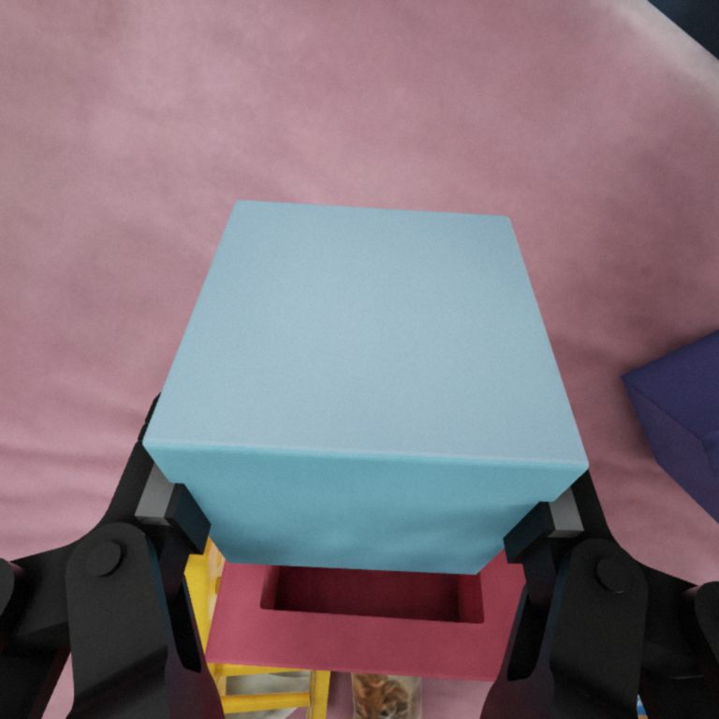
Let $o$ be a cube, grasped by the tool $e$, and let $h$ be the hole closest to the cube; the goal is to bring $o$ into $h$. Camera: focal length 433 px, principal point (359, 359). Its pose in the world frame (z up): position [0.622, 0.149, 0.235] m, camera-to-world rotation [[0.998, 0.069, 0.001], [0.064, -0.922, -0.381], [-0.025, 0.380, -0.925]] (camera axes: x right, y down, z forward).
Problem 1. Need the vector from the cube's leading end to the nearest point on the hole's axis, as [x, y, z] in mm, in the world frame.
[8.5, -3.9, 6.0]
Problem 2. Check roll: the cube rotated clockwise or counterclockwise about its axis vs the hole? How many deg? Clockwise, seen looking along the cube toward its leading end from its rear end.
Counterclockwise, 1 degree
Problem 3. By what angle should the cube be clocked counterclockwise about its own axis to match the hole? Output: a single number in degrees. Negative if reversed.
-1
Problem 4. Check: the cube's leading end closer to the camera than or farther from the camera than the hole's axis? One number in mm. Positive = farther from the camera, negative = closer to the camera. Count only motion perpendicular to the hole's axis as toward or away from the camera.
6
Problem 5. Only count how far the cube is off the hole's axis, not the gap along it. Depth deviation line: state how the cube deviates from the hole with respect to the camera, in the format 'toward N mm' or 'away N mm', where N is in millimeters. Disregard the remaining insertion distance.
away 6 mm
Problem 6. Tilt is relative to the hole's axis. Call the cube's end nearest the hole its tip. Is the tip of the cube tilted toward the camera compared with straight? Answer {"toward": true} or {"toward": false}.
{"toward": true}
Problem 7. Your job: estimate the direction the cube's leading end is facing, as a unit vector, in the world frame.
[0.00, -0.88, -0.48]
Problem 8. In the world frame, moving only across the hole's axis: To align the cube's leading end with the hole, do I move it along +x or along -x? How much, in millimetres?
+x, 8 mm
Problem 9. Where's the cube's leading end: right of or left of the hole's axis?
Left
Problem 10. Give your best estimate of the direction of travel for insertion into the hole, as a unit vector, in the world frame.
[0.00, -0.84, -0.54]
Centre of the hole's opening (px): (375, 503)
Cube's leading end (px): (356, 455)
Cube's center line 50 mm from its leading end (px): (365, 362)
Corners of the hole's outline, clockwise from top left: (291, 410), (465, 422), (484, 624), (259, 608)
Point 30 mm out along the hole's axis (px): (382, 475)
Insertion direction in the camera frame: [-0.04, 0.57, 0.82]
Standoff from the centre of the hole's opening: 27 mm
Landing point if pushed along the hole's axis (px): (354, 483)
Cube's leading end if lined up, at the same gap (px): (381, 478)
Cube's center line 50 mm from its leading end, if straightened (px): (364, 374)
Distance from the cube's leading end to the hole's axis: 11 mm
